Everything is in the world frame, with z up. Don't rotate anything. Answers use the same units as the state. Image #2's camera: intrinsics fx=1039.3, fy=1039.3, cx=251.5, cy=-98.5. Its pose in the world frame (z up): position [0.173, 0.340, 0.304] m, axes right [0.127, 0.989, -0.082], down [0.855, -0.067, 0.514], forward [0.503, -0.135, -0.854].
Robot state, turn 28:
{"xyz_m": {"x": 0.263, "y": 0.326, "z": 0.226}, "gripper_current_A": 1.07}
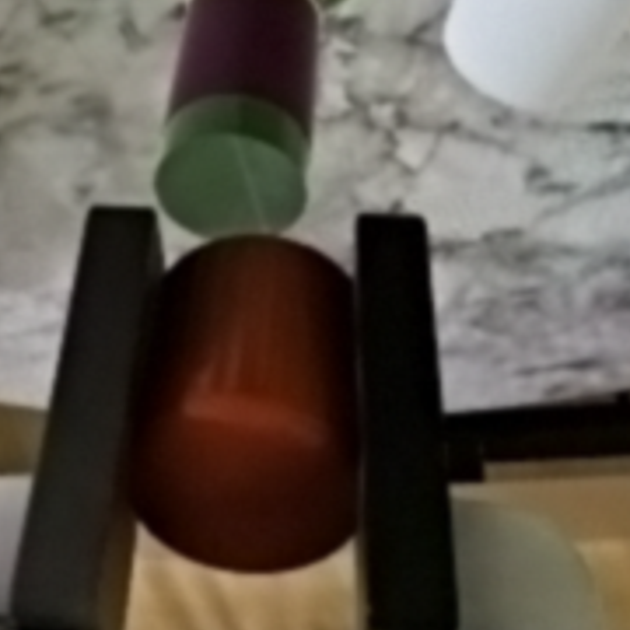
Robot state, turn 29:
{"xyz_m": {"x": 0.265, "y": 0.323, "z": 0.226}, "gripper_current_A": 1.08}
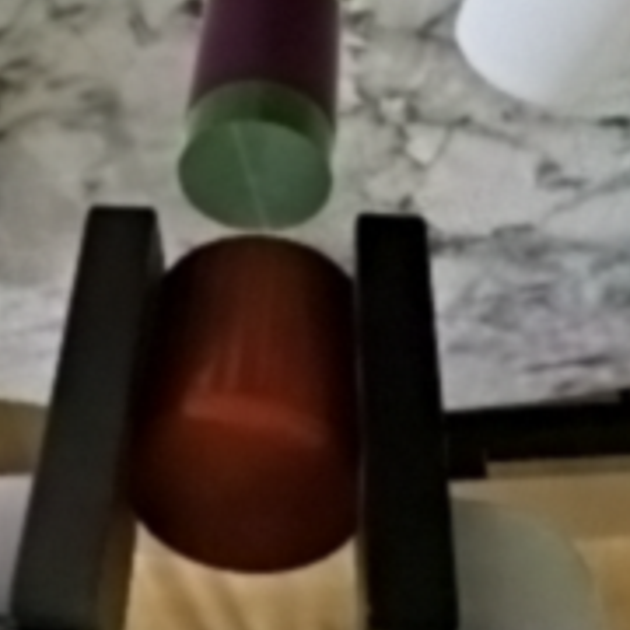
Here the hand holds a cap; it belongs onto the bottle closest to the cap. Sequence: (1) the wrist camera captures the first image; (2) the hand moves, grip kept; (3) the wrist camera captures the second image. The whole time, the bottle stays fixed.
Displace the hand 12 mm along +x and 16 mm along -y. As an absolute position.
{"x": 0.277, "y": 0.307, "z": 0.226}
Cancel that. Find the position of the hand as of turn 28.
{"x": 0.263, "y": 0.326, "z": 0.226}
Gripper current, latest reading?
1.08 A
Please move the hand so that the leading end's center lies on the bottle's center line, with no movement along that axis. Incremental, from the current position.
{"x": 0.002, "y": -0.003, "z": 0.000}
